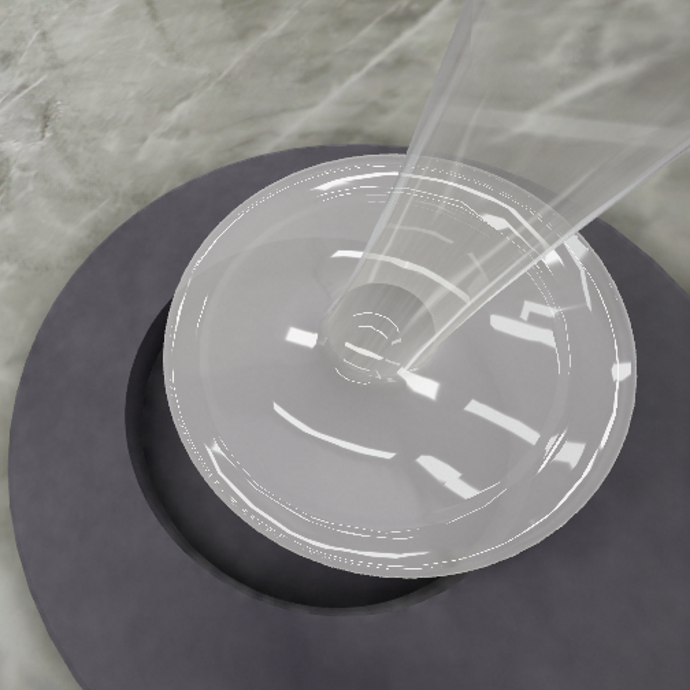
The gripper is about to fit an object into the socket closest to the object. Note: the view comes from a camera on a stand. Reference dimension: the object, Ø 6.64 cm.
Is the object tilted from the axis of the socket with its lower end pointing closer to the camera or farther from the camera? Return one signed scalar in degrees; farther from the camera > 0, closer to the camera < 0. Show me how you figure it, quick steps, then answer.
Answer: If it were straight, the object would be seen about 24° from end-on
It's seen about 11° from end-on
Its top leans 24 - 11 = 13° closer to the camera, so its lower end points farther from the camera
Answer: +13
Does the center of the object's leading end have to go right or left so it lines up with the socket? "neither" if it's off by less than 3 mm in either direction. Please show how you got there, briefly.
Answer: Lower end at [362, 351], socket at [303, 393]
Gap along the axis ≈ 7.9 mm
Pushed straight in, it lands at [357, 368]
Its miss has a component of 49.2 px right
Scale that way ≈ 6.03 px/mm
Offset = 49.2 / 6.03 = 8.2 mm
Answer: Left
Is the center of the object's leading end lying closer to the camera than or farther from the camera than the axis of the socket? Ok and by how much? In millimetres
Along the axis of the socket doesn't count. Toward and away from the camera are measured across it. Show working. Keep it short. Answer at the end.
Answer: Lower end at [362, 351], socket at [303, 393]
Gap along the axis ≈ 7.9 mm
Pushed straight in, it lands at [357, 368]
Its miss has a component of 34.3 px farther from the camera
Scale that way ≈ 5.3 px/mm
Offset = 34.3 / 5.3 = 6.5 mm
Answer: Farther, 6.5 mm
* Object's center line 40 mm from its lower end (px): [424, 268]
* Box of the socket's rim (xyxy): [124, 237, 535, 616]
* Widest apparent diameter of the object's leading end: 462 px
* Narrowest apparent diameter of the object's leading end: 410 px
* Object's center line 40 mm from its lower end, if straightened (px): [420, 159]
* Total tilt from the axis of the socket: 14°
